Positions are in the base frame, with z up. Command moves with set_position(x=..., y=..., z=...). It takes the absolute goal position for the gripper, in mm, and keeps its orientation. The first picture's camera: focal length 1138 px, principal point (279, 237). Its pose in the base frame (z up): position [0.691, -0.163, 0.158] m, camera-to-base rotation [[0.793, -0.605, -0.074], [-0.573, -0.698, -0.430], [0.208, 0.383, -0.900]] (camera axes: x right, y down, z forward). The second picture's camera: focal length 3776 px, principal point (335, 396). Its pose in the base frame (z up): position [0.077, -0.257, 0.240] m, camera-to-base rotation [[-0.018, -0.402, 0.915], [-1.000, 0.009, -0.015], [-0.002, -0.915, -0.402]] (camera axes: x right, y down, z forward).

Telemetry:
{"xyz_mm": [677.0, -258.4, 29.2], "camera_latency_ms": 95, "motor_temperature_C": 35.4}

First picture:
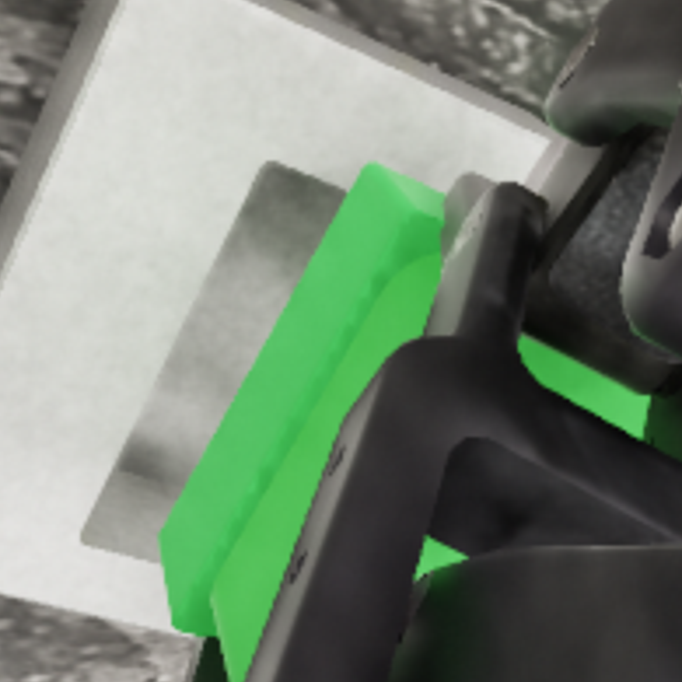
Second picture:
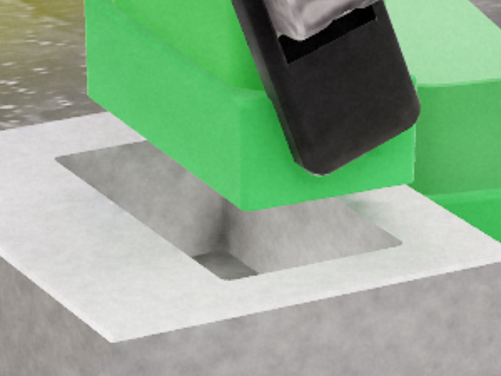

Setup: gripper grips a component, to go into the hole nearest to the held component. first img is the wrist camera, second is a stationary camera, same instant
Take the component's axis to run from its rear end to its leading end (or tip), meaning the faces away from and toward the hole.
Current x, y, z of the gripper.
[677.0, -258.4, 29.2]
